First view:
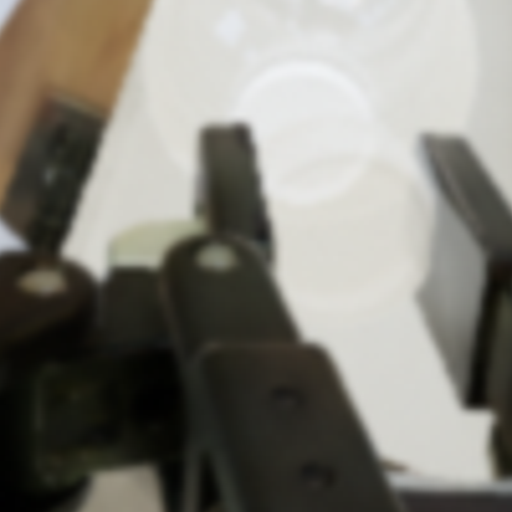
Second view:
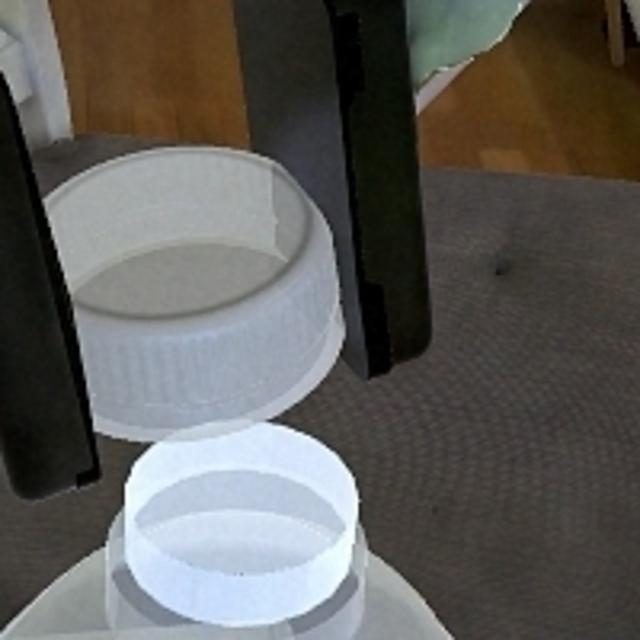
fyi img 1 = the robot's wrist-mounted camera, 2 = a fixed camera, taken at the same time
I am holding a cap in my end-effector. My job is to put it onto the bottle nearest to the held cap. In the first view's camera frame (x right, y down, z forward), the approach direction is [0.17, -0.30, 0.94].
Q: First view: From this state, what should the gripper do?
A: Swing the cap's rear end 10° to the left, pivoting on its leading end. Move the cap 4.4 mm to the left and 3.8 mm nearer to the camera. Then guide it straight on.

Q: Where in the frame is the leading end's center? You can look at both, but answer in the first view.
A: (327, 207)

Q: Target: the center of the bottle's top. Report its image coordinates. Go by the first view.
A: (301, 140)

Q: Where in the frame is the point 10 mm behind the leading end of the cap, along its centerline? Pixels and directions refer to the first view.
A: (339, 235)

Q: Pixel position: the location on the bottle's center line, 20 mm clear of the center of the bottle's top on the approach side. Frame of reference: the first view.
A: (297, 188)

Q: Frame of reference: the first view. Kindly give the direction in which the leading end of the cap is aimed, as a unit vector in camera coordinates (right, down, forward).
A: [0.01, -0.29, 0.96]

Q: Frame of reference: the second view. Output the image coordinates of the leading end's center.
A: (188, 332)

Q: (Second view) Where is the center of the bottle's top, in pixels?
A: (242, 492)

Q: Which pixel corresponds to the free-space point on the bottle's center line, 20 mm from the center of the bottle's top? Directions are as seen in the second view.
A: (253, 317)

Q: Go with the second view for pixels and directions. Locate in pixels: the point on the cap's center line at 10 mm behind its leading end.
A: (174, 242)

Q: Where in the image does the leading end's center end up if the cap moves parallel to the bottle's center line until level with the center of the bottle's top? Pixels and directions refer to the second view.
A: (183, 479)

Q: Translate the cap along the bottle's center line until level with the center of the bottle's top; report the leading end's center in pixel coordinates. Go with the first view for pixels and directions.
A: (328, 164)
